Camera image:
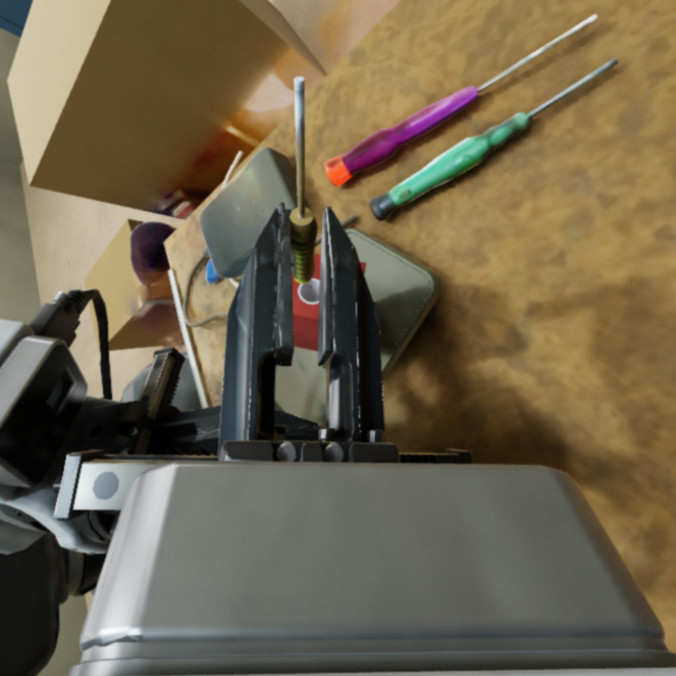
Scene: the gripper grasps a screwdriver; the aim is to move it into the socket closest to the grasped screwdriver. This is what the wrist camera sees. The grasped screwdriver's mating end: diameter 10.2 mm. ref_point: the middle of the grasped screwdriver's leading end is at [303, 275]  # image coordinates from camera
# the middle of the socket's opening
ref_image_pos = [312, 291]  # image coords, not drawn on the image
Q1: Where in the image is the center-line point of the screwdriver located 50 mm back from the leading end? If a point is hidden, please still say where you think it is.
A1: [301, 196]
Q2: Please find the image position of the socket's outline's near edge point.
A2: [312, 302]
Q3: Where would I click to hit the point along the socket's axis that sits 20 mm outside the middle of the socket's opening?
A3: [313, 269]
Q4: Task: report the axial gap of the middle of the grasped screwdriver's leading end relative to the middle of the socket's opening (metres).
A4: 0.0164 m
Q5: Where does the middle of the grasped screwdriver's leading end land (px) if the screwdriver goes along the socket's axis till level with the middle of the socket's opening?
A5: [303, 292]
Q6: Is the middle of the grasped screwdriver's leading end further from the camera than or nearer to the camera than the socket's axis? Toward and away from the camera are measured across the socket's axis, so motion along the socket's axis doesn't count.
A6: Nearer
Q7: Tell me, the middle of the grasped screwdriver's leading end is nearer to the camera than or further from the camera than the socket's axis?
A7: Nearer
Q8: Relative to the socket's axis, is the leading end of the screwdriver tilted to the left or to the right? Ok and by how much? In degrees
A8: Right, 1°
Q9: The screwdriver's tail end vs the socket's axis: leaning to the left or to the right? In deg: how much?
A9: Left, 1°
